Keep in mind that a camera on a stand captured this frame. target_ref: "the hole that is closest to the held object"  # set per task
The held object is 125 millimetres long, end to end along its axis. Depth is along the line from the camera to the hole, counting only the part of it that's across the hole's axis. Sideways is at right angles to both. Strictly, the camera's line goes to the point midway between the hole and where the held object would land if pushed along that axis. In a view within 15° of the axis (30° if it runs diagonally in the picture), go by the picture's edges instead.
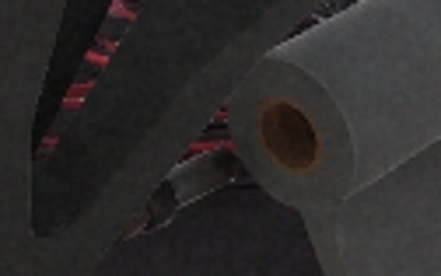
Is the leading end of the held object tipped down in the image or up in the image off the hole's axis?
Down
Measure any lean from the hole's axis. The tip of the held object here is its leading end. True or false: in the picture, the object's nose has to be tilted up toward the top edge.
True
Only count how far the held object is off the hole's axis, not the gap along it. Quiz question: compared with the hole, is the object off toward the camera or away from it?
Away from it
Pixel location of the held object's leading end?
[230, 160]
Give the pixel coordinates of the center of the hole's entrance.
[288, 136]
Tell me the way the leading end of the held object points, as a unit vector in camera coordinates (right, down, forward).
[0.61, -0.29, 0.74]
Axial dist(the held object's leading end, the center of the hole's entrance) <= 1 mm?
Yes
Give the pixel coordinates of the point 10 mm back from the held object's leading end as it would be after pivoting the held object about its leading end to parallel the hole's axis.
[164, 199]
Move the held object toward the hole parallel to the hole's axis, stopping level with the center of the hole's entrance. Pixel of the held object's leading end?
[232, 159]
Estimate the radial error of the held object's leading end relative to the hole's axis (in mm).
9.4 mm
